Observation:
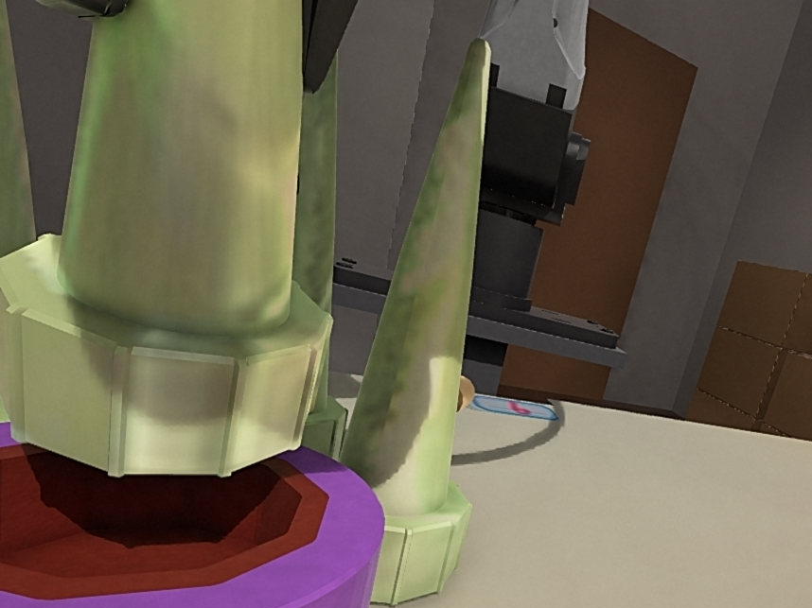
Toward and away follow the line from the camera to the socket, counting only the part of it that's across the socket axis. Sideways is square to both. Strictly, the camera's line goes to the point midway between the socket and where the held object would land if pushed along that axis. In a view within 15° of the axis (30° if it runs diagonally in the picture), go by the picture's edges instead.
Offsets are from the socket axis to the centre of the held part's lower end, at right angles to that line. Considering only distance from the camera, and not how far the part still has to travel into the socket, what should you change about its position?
Move it closer to the camera
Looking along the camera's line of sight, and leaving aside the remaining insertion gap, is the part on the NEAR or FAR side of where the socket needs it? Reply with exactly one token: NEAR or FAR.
FAR
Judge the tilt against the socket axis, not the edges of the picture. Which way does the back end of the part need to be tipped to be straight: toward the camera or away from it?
The back end needs to be tipped away from the camera.
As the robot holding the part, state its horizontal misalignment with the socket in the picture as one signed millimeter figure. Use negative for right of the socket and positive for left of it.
-2 mm
